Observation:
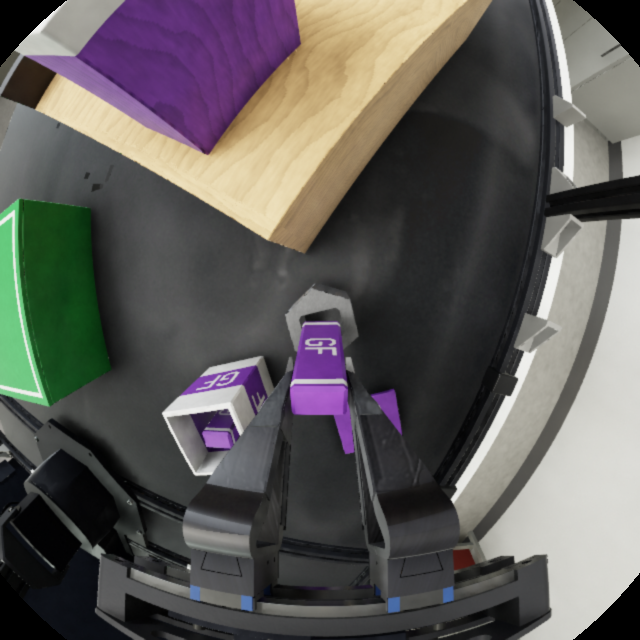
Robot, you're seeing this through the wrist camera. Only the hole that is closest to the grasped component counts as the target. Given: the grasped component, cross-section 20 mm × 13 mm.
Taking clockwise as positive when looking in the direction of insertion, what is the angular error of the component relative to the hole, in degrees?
13°
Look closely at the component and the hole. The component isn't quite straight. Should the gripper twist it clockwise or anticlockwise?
anticlockwise
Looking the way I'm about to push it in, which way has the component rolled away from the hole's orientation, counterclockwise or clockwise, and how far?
Clockwise, 13°.
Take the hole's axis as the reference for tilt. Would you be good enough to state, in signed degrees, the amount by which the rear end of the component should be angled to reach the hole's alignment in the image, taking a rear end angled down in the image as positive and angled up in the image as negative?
-9°
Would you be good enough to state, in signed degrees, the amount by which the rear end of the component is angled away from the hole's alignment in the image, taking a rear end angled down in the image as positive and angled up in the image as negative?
+9°
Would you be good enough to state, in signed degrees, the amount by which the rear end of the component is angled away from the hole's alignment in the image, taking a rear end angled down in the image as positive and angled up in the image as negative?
+9°
